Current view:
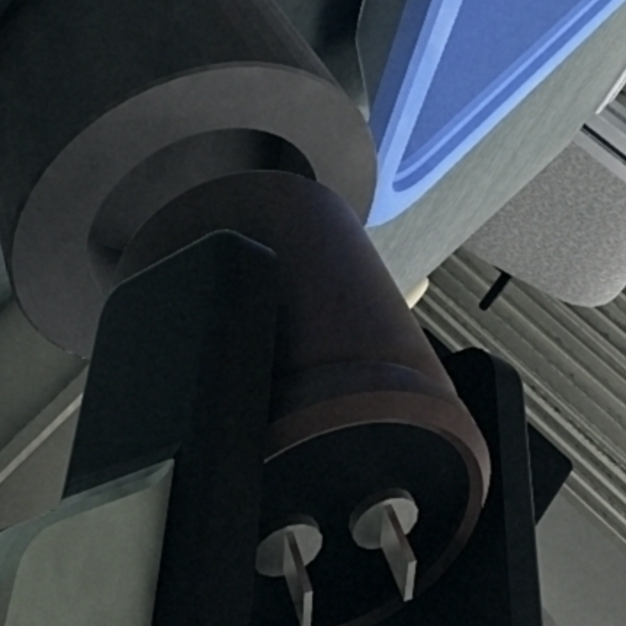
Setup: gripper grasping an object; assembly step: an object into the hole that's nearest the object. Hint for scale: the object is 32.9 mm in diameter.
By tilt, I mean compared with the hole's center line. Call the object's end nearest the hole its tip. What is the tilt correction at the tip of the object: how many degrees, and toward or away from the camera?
7° toward the camera
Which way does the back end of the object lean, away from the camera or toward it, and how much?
Toward the camera, 7 degrees.
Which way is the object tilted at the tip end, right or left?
Right
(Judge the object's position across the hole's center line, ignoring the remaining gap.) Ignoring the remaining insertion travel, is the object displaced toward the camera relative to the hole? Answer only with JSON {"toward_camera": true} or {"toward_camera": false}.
{"toward_camera": true}
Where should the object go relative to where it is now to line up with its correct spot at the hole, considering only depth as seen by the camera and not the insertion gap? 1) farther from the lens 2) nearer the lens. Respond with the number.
1
